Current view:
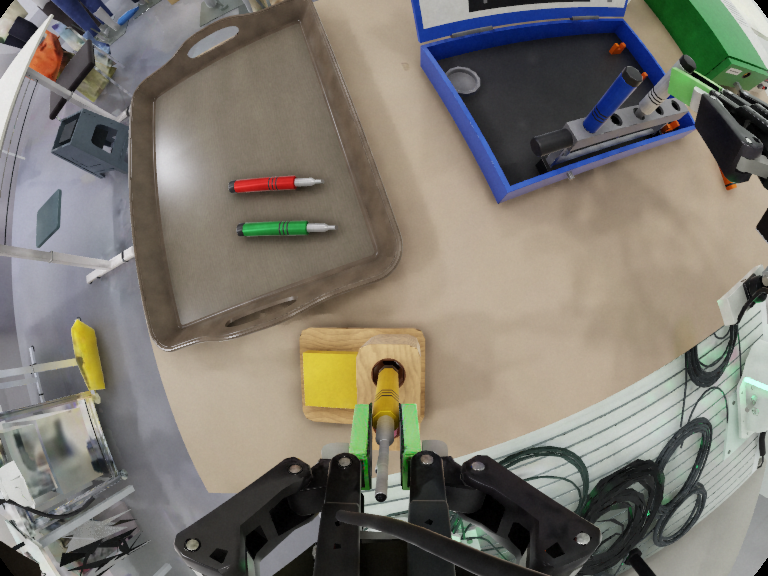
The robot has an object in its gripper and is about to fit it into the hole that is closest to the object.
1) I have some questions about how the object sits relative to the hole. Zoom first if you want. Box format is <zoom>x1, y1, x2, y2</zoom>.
<zoom>330, 330, 430, 430</zoom>
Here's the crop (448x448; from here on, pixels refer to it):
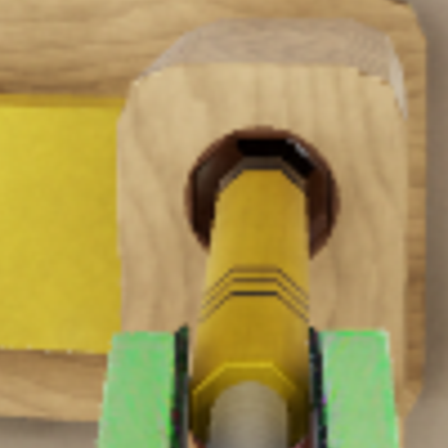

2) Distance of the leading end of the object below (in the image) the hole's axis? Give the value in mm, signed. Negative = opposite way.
-2

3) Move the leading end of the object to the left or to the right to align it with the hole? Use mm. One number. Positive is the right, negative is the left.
0

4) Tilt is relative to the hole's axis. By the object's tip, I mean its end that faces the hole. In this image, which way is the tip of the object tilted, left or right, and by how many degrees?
Left, 3.4 degrees

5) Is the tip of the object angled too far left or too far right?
Too far left

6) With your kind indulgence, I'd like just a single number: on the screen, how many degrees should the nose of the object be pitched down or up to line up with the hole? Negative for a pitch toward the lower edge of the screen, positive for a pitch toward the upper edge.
-4.9°

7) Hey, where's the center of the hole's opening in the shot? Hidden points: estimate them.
x=261, y=201

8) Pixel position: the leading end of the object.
x=263, y=195

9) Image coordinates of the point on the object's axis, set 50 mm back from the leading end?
x=255, y=323

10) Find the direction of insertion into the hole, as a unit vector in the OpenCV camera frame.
[0.09, 0.03, 1.00]

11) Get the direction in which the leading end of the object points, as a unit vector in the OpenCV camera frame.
[0.03, -0.06, 1.00]

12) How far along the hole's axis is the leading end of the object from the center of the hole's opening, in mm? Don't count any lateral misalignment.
Unclear when looking along the axis: roughly 0 to 21 mm. A side view would help.

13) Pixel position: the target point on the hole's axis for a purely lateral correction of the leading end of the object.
x=259, y=207

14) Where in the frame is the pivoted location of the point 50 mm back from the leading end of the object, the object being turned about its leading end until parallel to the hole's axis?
x=230, y=290

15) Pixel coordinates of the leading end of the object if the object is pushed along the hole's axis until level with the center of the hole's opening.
x=264, y=190
